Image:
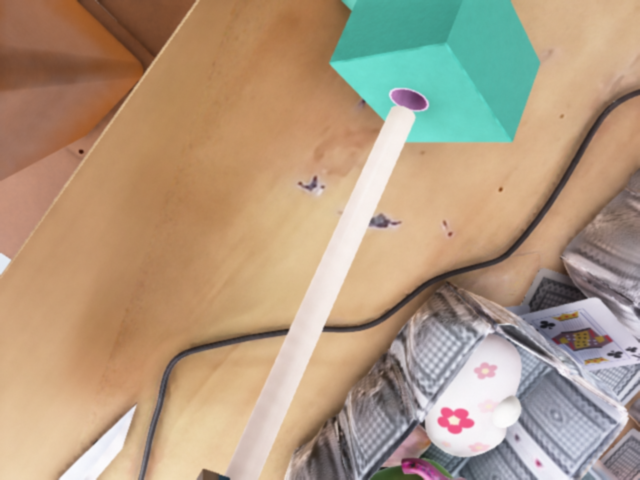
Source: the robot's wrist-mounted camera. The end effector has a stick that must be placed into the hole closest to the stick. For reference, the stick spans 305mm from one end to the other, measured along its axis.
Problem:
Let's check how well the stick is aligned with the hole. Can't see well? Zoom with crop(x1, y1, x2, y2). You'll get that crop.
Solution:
crop(350, 70, 500, 220)
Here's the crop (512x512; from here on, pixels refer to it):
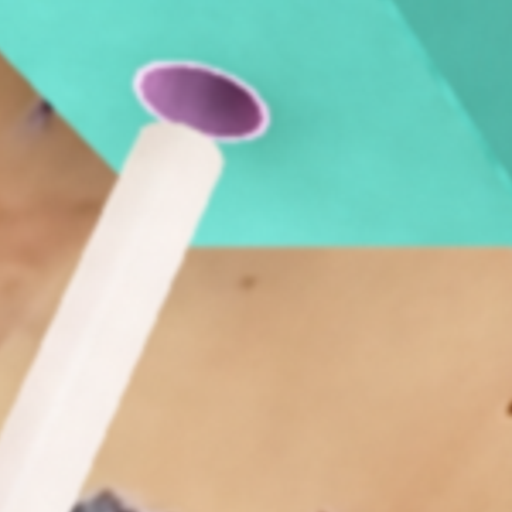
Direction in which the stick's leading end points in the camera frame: [0.39, -0.88, 0.27]
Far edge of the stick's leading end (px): x=171, y=173

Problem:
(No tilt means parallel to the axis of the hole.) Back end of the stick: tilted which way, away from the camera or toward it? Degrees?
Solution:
Toward the camera, 6.1°
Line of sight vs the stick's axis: 56.9°
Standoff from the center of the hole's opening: 6.9 mm
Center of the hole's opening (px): x=200, y=102
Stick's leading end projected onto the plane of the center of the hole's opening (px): x=200, y=99
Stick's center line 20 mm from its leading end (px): x=122, y=289
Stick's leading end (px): x=180, y=149
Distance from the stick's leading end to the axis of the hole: 0.6 mm
